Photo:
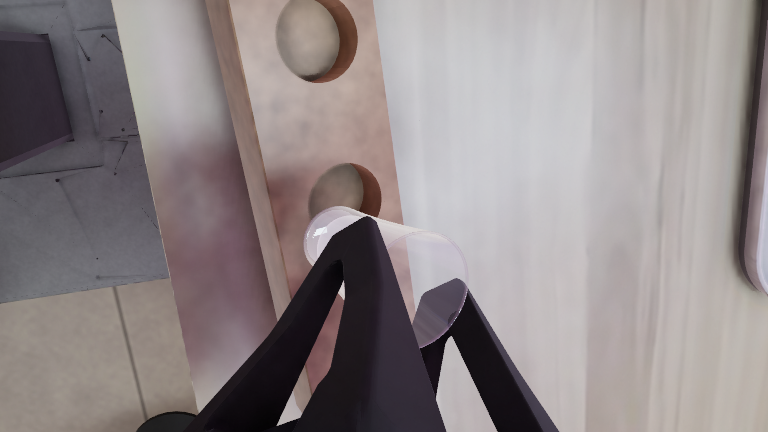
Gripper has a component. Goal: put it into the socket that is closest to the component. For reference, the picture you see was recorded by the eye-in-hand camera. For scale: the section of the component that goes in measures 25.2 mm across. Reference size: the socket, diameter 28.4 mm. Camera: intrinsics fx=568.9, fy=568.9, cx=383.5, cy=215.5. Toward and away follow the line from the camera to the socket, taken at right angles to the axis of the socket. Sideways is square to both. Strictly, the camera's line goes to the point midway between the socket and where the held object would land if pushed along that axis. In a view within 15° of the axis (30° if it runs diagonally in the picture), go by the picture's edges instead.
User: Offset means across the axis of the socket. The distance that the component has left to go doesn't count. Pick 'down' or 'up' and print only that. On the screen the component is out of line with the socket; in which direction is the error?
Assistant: down
